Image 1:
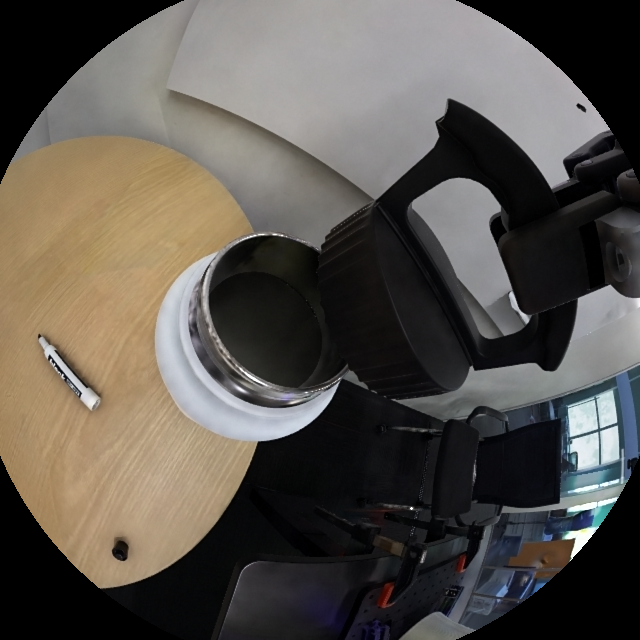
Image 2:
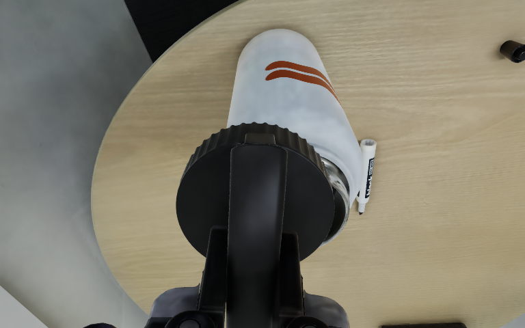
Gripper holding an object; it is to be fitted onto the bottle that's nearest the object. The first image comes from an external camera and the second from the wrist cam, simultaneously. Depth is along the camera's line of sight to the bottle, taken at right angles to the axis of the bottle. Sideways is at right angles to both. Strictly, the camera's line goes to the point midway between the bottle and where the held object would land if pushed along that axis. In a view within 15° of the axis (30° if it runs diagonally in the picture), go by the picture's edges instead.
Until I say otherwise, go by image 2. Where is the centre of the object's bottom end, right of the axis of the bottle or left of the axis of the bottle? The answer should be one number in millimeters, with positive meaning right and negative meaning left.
-19.5

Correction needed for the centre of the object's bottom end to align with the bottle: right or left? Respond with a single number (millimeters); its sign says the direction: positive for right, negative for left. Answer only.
19.5

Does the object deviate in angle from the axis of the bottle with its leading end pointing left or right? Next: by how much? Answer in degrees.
0°

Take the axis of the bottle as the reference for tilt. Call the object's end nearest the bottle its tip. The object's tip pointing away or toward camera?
away

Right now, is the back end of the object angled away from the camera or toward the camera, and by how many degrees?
Toward the camera, 8 degrees

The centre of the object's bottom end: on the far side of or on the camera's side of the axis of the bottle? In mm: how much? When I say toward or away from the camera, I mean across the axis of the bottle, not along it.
camera's side, 27.8 mm

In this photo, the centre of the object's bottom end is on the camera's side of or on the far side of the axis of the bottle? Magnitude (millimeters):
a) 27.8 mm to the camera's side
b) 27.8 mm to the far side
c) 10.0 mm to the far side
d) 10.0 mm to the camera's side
a

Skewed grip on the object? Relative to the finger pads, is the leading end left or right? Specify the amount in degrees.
0°
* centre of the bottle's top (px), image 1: (294, 301)
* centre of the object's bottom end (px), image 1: (389, 304)
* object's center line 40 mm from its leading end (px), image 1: (491, 264)
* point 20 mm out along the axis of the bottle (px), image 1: (330, 268)
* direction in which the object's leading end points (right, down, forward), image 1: [-0.63, 0.27, 0.73]
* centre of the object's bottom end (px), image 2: (256, 189)
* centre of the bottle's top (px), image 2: (296, 216)
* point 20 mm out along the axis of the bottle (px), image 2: (299, 244)
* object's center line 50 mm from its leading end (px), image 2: (252, 261)
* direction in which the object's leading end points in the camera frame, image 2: [0.01, -0.44, 0.90]
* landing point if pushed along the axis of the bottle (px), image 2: (256, 177)
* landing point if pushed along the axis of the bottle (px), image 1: (372, 314)

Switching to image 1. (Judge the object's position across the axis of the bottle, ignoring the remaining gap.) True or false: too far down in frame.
True
